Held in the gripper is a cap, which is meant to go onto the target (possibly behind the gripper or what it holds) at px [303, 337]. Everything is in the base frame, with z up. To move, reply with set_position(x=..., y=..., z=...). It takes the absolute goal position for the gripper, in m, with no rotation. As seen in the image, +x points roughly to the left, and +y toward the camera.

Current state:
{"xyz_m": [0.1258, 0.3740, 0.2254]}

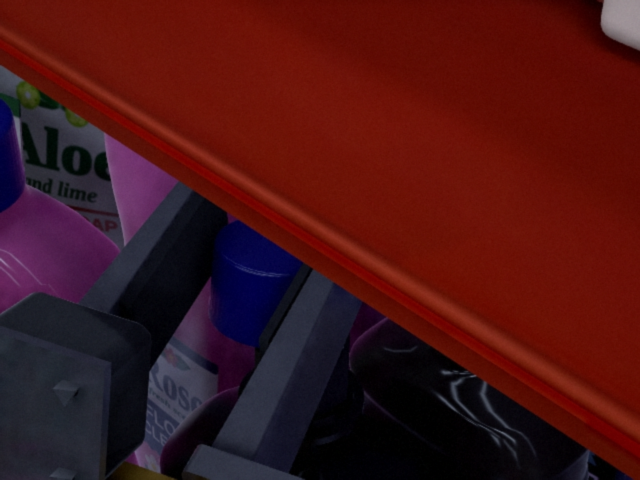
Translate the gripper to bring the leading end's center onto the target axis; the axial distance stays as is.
set_position(x=0.1178, y=0.3767, z=0.2254)
